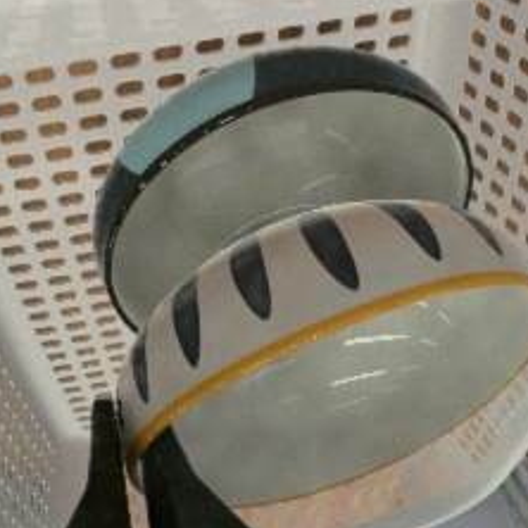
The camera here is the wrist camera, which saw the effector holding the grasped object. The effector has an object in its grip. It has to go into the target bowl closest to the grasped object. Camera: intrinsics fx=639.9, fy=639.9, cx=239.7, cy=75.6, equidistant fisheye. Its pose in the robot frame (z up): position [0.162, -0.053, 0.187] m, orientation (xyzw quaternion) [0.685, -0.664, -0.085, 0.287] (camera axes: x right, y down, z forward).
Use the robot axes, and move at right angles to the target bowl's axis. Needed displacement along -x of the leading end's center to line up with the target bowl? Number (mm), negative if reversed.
-2.2
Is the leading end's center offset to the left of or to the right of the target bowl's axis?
left
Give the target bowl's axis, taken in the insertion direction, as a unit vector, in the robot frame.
[0.00, 0.00, -1.00]
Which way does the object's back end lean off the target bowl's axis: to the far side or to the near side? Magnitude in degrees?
far side, 4°
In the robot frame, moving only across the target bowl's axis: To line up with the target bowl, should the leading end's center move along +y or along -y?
-y
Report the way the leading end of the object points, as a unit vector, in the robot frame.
[0.07, 0.03, -1.00]
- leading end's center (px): (286, 265)
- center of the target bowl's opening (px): (302, 250)
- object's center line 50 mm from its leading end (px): (353, 415)
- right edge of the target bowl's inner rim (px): (468, 168)
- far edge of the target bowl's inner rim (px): (340, 336)
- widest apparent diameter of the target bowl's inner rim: 377 px
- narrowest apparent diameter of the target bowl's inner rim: 237 px
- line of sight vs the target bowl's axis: 51°
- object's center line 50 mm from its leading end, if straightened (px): (351, 410)
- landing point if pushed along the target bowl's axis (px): (283, 257)
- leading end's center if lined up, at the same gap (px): (306, 257)
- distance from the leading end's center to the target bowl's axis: 6.1 mm
